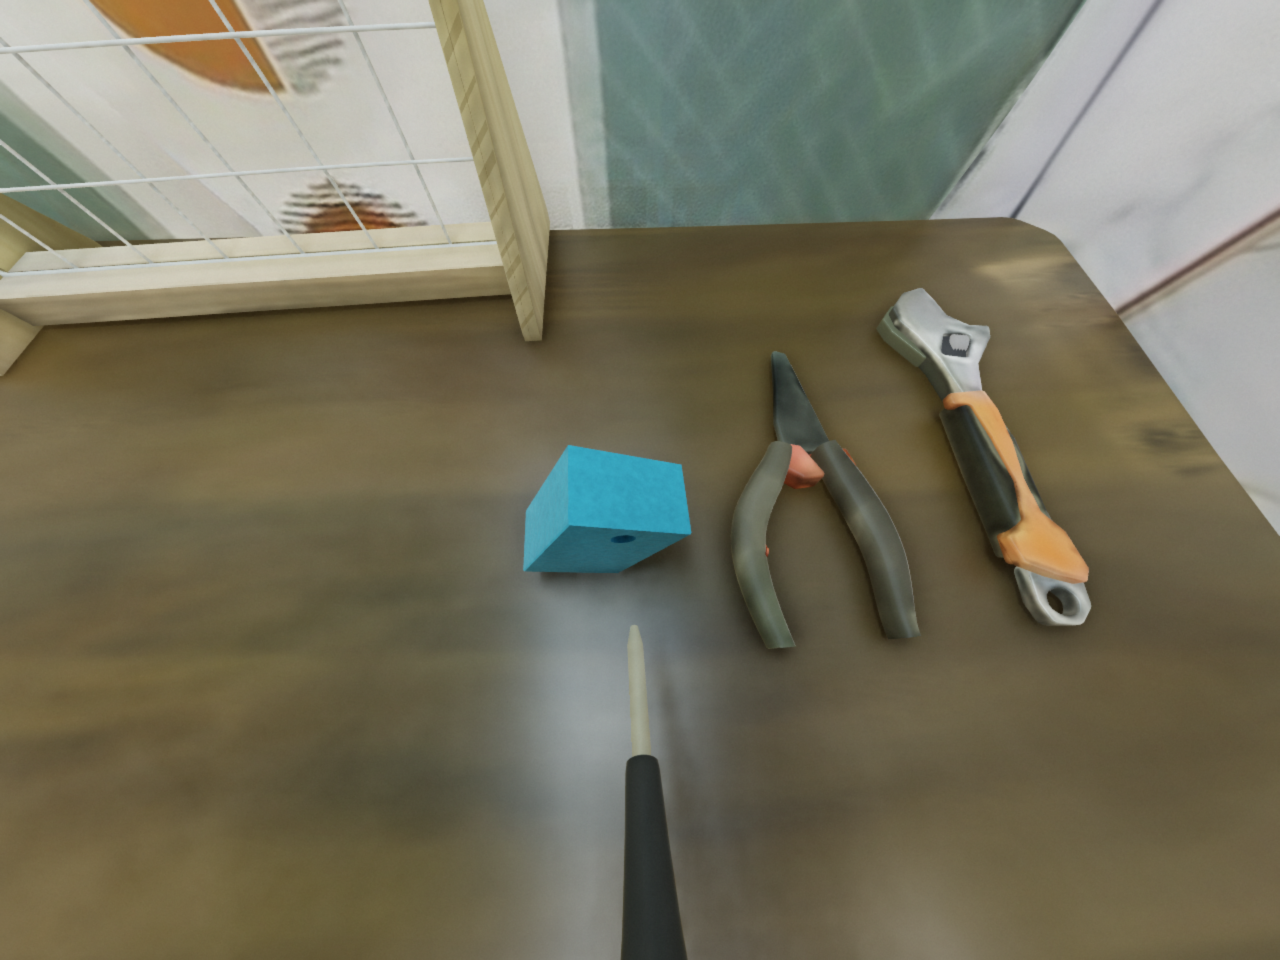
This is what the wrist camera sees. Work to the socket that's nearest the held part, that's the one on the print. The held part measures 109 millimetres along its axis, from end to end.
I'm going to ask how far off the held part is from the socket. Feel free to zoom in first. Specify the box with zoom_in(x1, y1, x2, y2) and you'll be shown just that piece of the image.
zoom_in(510, 520, 750, 760)
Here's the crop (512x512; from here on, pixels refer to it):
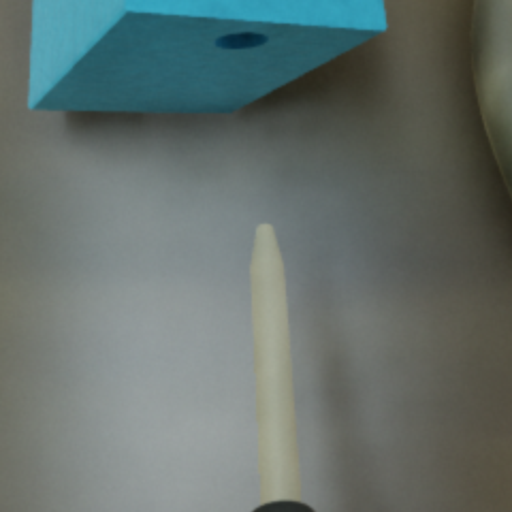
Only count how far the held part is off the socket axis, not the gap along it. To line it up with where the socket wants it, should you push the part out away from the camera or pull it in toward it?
Push out
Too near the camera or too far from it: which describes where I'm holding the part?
Too near the camera.
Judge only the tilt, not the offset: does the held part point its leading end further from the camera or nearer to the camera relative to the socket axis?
further
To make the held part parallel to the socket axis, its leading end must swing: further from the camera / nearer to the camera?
nearer
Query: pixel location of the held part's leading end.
(264, 227)
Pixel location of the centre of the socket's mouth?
(241, 41)
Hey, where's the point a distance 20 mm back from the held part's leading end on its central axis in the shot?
(273, 374)
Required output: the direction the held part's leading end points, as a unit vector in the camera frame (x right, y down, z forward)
[-0.07, -0.63, 0.77]
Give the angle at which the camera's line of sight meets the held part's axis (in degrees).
60°
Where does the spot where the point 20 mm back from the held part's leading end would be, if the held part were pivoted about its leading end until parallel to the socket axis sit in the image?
(276, 385)
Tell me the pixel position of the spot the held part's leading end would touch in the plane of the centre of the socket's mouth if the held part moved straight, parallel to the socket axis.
(250, 33)
